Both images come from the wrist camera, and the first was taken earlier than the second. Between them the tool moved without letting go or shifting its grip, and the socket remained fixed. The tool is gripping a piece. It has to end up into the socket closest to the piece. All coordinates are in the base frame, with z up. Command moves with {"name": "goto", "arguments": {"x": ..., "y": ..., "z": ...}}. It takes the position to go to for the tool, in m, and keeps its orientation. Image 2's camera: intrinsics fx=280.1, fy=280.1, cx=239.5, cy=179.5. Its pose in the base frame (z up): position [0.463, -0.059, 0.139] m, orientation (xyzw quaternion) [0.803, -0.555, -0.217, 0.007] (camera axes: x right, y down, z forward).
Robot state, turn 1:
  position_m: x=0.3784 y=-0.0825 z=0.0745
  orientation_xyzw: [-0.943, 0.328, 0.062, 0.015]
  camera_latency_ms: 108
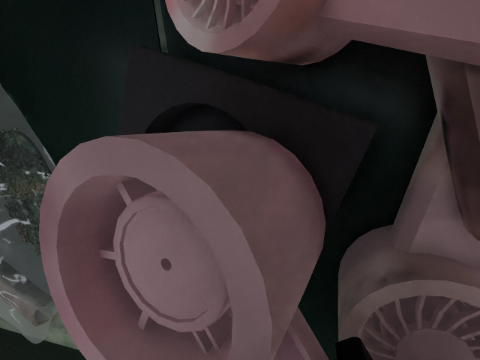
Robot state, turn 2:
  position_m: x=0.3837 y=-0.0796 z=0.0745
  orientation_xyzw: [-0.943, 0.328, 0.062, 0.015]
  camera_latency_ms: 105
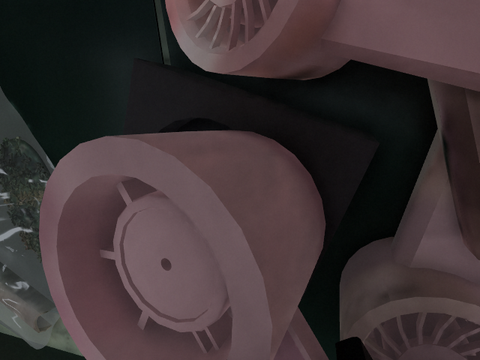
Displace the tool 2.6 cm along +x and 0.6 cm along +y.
{"name": "goto", "arguments": {"x": 0.4097, "y": -0.0736, "z": 0.0745}}
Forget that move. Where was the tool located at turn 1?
x=0.3784 y=-0.0825 z=0.0745
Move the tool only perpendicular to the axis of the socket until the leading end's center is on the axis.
{"name": "goto", "arguments": {"x": 0.3766, "y": -0.0545, "z": 0.0745}}
